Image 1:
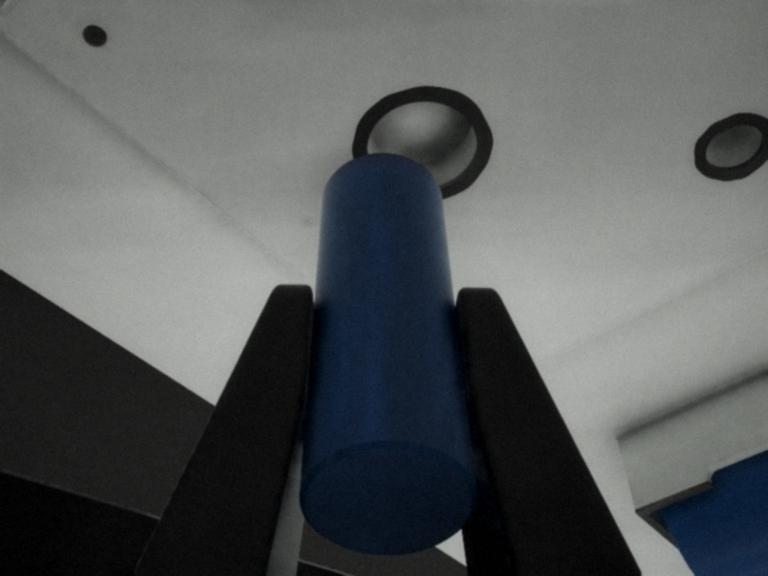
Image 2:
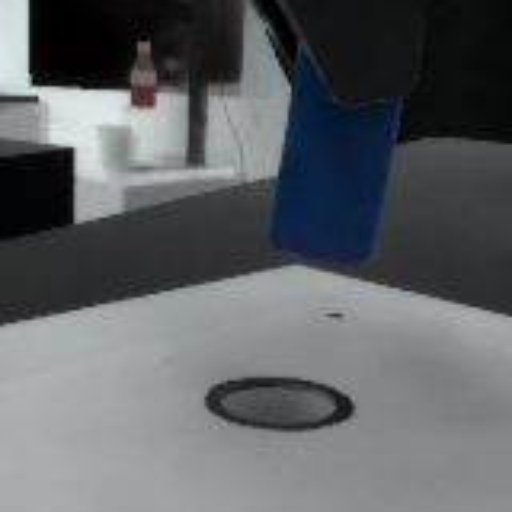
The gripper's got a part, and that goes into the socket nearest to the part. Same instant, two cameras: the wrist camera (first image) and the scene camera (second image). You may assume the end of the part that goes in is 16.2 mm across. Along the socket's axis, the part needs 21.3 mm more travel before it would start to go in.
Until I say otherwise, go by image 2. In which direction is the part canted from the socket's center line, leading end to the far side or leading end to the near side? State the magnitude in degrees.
2° to the near side
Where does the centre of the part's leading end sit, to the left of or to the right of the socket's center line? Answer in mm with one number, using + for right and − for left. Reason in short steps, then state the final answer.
Leading end at (320, 252), socket at (278, 402)
Gap along the axis ≈ 21.3 mm
Pushed straight in, it lands at (310, 386)
Its miss has a component of 30.8 px right
Scale that way ≈ 6.61 px/mm
Offset = 30.8 / 6.61 = 4.7 mm
Answer: 4.7
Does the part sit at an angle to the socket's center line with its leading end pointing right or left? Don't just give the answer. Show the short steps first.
Leading end at (320, 252)
20 mm back along its center line: (344, 118)
If it were straight, that would be at (330, 116)
The difference has a component of 13.9 px right
At about 6.91 px/mm, that's 13.9 / 6.91 = 2.0 mm
Its tail end leans asin(2.0 / 20) = 6° that way, so its leading end points left
Answer: left
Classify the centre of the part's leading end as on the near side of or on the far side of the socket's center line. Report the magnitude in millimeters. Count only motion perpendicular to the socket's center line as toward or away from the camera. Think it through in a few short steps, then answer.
Image 2: leading end at (320, 252), socket at (278, 402)
Image 1: leading end at (382, 203), socket at (422, 148)
Let g be the gap along the axis, d the offset away from image 2's camera, and s the offset to the right in image 2
s ≈ 4.7 mm
In image 2 it looks 22.7 mm out along the axis: 0.93 g + 0.36 d - 0.01 s = 22.7
In image 1 it looks -6.0 mm across the axis (right is positive): -0.95 d + 0.32 s = -6.0
Solving: g = 21.4 mm, d = 7.9 mm
Answer: 7.9 mm to the far side
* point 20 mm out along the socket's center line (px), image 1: (429, 232)
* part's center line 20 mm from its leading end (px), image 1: (383, 296)
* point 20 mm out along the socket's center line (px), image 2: (287, 270)
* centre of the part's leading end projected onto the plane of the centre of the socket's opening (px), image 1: (379, 115)
